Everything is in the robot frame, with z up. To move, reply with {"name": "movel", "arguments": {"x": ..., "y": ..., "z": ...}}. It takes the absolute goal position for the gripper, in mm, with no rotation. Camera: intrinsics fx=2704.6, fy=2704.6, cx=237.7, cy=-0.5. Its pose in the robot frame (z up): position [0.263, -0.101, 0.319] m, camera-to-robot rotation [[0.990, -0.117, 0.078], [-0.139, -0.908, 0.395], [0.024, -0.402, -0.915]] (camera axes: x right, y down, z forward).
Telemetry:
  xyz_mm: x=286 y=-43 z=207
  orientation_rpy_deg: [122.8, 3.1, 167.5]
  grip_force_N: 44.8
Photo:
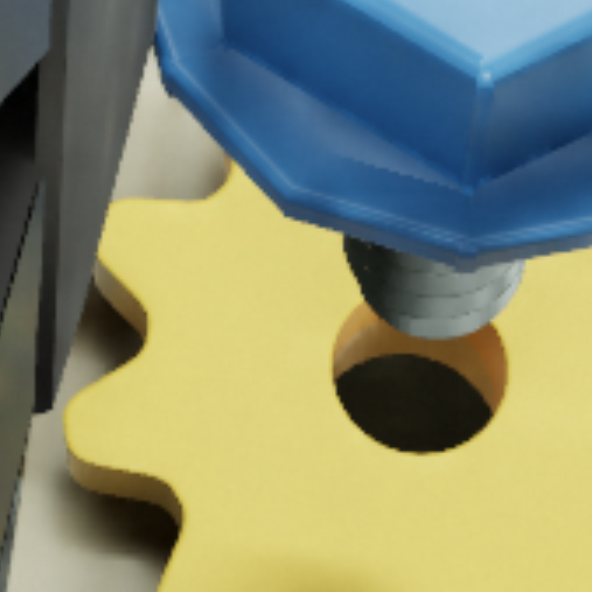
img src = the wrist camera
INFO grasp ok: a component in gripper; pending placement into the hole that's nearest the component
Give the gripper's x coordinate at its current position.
286

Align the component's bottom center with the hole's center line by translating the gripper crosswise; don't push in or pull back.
{"name": "movel", "arguments": {"x": 288, "y": -40, "z": 207}}

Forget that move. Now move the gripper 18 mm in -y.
{"name": "movel", "arguments": {"x": 286, "y": -61, "z": 207}}
